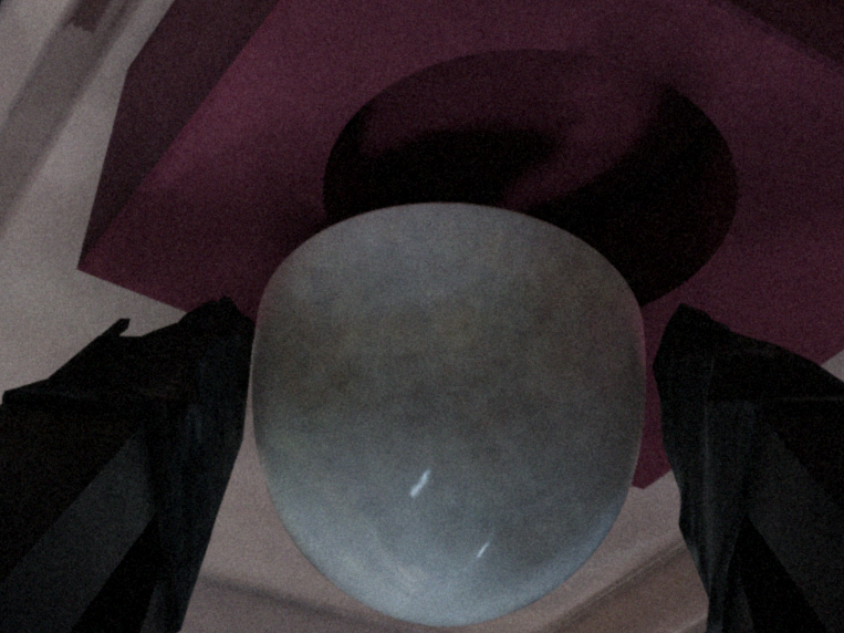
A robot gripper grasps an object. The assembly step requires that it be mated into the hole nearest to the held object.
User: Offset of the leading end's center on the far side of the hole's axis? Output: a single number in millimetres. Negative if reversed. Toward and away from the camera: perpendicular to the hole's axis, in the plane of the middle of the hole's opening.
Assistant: 10.3
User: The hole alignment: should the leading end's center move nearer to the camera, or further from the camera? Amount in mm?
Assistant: nearer, 10.3 mm
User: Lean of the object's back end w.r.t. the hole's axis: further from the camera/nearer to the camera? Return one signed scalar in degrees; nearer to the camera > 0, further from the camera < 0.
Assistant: 2
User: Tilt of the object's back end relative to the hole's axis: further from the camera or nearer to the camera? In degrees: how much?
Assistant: nearer, 2°
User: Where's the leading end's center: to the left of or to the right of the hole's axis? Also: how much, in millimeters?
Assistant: left, 7.7 mm
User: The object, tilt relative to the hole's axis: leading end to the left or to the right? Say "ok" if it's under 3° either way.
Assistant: ok
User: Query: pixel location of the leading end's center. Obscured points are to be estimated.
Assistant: (448, 328)
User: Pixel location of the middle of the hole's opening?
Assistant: (528, 202)
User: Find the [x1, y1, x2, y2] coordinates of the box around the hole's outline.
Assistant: [323, 49, 737, 329]
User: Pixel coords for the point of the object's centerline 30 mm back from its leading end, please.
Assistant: (439, 599)
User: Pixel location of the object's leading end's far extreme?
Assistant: (450, 441)
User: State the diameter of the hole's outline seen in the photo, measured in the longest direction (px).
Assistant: 414 px
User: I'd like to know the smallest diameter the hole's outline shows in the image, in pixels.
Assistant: 278 px
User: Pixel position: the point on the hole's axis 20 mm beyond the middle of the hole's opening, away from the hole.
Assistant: (529, 369)
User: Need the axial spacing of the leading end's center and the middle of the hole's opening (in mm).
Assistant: 7.7 mm
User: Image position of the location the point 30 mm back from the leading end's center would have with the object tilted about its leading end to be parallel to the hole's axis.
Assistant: (438, 606)
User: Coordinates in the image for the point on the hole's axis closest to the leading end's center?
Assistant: (528, 263)
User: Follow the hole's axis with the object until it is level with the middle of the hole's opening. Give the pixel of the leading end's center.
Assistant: (451, 268)
